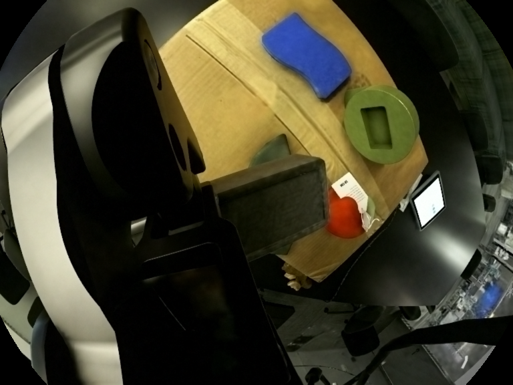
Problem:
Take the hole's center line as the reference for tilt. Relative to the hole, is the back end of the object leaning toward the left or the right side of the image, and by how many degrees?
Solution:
Toward the left side, 16 degrees
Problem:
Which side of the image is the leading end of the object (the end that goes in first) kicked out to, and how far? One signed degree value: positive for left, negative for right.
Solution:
-16°
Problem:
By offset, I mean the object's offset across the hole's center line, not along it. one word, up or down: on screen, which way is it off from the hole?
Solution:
up
